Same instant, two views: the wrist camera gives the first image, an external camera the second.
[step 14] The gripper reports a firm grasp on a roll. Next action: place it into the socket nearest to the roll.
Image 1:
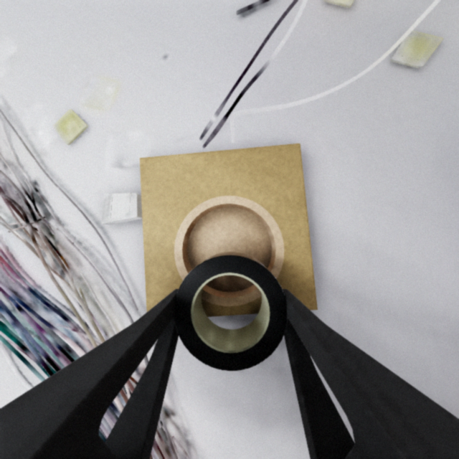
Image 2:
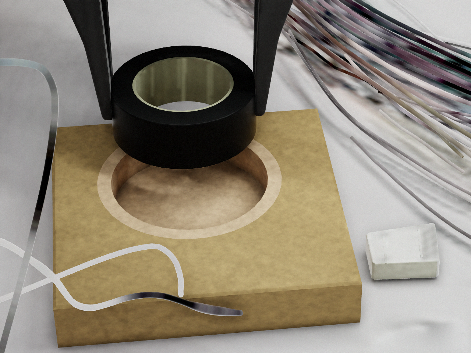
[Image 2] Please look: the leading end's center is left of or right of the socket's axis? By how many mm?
1.0 mm left
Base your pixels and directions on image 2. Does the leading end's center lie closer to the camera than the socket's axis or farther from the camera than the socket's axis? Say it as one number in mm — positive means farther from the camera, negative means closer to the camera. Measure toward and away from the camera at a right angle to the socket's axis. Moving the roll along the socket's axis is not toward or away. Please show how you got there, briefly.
Leading end at [184, 127], socket at [189, 179]
Gap along the axis ≈ 3.2 mm
Pushed straight in, it lands at [184, 133]
Its miss has a component of 45.4 px farther from the camera
Scale that way ≈ 1.54 px/mm
Offset = 45.4 / 1.54 = 29.5 mm
=> 29.5
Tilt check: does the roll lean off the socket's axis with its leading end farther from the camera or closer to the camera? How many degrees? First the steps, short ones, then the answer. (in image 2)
Leading end at [184, 127]
20 mm back along its center line: [183, 85]
If it were straight, that would be at [182, 86]
The difference has a component of 0.6 px farther from the camera
At about 1.45 px/mm, that's 0.6 / 1.45 = 0.4 mm
Its back end leans asin(0.4 / 20) = 1° that way, so its leading end points closer to the camera
=> 1 deg closer
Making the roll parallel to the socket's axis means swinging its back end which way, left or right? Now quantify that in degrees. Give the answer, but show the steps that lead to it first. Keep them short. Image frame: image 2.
Leading end at [184, 127]
20 mm back along its center line: [183, 85]
If it were straight, that would be at [182, 86]
The difference has a component of 0.4 px right
At about 2.56 px/mm, that's 0.4 / 2.56 = 0.2 mm
Its back end leans asin(0.2 / 20) = 1° that way, so its leading end points left
=> 1 deg left
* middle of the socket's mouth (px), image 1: [228, 249]
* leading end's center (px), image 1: [231, 298]
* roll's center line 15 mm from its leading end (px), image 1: [230, 308]
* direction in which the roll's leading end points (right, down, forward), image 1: [0.04, 0.04, 1.00]
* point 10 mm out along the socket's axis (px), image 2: [188, 158]
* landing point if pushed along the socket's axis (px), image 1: [231, 296]
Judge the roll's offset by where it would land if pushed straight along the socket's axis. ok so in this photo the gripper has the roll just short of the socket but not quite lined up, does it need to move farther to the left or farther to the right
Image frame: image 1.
farther to the left
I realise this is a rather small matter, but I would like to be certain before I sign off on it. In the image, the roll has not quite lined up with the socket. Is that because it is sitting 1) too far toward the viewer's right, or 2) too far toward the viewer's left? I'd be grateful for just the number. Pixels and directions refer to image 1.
1
